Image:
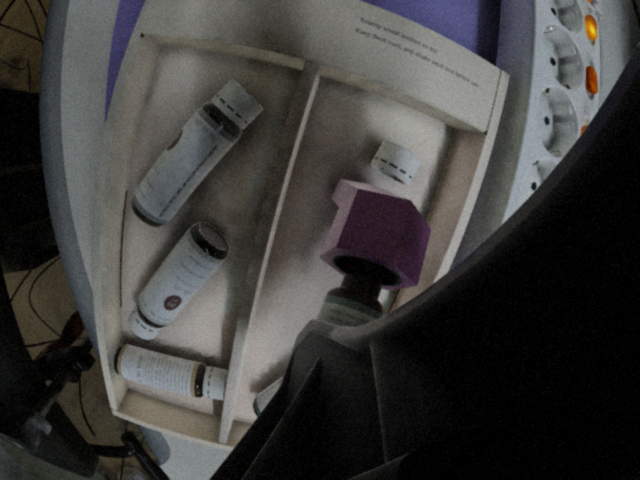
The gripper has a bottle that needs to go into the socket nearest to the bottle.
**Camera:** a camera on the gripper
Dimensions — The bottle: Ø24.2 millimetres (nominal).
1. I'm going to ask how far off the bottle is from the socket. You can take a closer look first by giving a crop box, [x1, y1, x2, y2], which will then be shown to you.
[310, 250, 420, 360]
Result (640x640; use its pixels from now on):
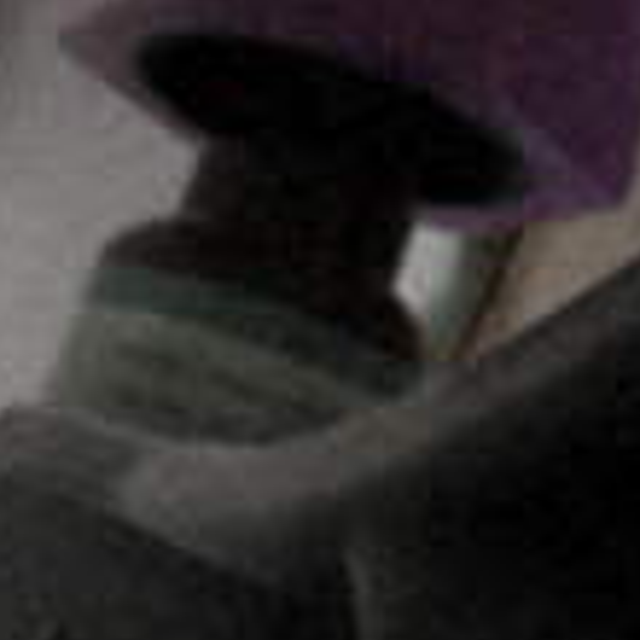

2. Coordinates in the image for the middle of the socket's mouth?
(330, 127)

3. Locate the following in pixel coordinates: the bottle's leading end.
(306, 187)

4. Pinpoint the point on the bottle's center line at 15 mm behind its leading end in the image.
(232, 390)

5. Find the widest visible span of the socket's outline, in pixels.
383 px

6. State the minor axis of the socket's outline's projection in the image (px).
115 px

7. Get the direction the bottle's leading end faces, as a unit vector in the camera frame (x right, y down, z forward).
[0.36, -0.87, 0.34]

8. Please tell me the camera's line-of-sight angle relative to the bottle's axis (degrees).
75 degrees

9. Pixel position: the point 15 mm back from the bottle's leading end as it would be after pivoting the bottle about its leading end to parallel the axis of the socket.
(235, 391)

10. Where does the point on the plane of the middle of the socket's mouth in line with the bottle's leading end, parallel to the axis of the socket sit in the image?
(319, 150)

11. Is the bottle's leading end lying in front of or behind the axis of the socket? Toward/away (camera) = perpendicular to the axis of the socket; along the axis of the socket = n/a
Behind
